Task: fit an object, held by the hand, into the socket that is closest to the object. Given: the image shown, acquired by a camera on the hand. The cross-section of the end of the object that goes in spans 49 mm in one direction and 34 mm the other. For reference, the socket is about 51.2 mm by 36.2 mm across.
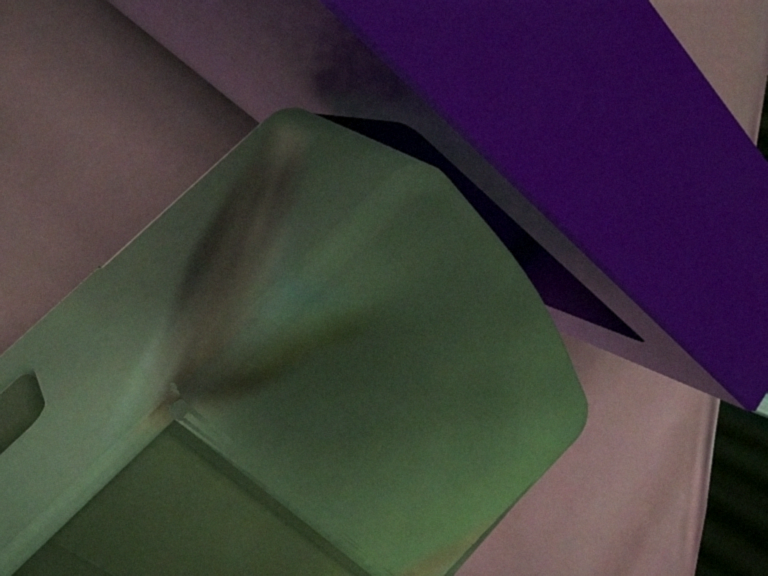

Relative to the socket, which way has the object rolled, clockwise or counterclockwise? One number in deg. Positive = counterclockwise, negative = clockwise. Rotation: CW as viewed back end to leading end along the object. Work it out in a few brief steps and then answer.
Across its leading end, its midline runs from (393, 147) to (513, 327)
Matched to the socket, that would run from (384, 143) to (523, 333)
So it's rolled about 8° clockwise
So: -8
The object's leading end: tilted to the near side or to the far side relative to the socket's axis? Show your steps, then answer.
If it were straight, the object would be seen about 80° from end-on
It's seen about 76° from end-on
Its back end leans 80 - 76 = 4° to the near side, so its leading end points to the far side
So: far side
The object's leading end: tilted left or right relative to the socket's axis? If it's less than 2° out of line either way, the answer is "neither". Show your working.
Leading end at (459, 246)
50 mm back along its center line: (174, 526)
If it were straight, that would be at (241, 575)
The difference has a component of 81.9 px left
At about 8.07 px/mm, that's 81.9 / 8.07 = 10.1 mm
Its back end leans asin(10.1 / 50) = 12° that way, so its leading end points right
So: right
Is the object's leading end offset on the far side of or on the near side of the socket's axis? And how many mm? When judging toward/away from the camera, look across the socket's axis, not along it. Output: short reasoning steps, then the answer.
Leading end at (459, 246), socket at (465, 225)
Gap along the axis ≈ 5.0 mm
Pushed straight in, it lands at (480, 215)
Its miss has a component of 17.3 px to the near side
Scale that way ≈ 1.54 px/mm
Offset = 17.3 / 1.54 = 11.2 mm
So: 11.2 mm to the near side
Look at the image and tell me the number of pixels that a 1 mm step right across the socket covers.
6.9
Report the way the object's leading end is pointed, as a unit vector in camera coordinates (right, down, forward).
[0.71, -0.69, 0.13]
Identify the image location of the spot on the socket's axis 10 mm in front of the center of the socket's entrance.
(427, 282)
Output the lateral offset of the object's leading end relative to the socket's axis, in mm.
11.3
